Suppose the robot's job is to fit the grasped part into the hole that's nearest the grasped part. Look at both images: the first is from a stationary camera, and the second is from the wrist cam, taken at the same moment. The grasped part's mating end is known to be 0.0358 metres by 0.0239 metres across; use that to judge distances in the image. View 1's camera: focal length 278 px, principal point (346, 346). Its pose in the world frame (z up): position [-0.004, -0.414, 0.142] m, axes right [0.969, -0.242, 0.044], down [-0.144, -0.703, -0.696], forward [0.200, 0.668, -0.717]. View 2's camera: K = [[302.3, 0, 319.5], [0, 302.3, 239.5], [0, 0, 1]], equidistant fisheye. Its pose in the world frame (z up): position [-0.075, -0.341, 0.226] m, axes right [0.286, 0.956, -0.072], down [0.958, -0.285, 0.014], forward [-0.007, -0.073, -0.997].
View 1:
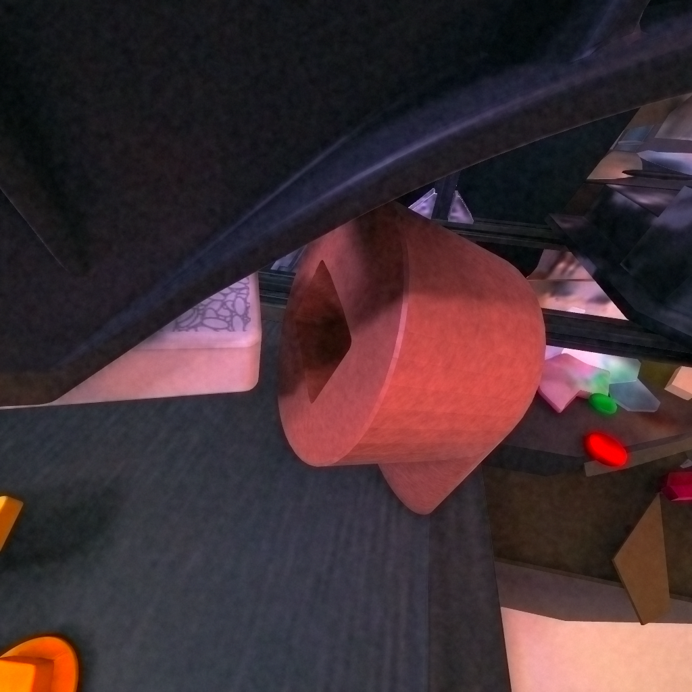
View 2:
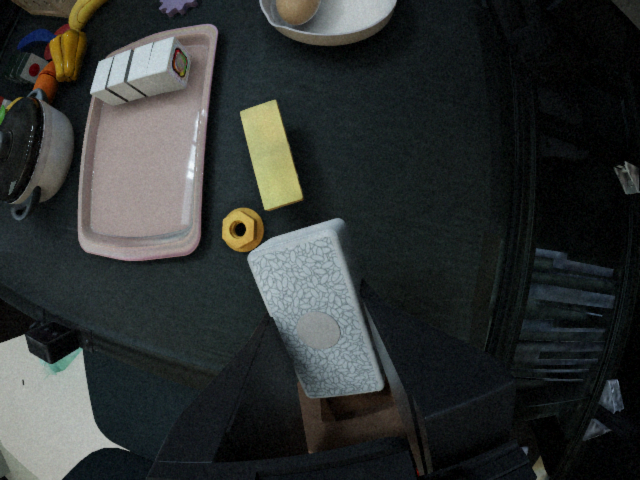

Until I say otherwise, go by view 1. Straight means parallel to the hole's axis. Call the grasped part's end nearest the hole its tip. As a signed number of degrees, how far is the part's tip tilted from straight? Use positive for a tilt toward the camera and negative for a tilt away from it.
+7°

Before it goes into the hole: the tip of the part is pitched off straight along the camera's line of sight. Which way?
Toward the lens

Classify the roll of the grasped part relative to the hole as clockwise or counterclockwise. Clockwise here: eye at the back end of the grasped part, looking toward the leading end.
Clockwise

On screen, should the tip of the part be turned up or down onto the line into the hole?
down

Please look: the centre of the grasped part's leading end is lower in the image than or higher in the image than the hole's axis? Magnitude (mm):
Higher, 1.6 mm

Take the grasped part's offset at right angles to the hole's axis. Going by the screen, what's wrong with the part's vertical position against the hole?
It's high

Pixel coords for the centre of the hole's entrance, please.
(317, 325)

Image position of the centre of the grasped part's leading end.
(257, 306)

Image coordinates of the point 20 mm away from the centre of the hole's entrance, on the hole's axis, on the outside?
(242, 309)

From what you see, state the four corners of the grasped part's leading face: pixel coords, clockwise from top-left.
(255, 222), (264, 337), (259, 390), (253, 288)

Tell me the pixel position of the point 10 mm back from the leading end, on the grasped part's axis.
(212, 305)

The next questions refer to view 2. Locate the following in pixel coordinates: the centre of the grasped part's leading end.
(348, 380)

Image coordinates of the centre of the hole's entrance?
(355, 396)

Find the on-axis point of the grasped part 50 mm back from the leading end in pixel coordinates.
(313, 285)

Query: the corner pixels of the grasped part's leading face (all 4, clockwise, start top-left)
(319, 370), (386, 359), (384, 392), (308, 400)

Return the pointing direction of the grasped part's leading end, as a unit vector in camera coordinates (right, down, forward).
[0.32, 0.93, 0.18]

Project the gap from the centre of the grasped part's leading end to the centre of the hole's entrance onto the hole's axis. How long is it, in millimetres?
16.9 mm

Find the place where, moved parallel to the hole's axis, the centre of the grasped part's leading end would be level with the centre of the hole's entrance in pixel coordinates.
(356, 399)

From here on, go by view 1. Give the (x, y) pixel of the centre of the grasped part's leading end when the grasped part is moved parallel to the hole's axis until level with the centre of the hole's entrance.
(319, 320)
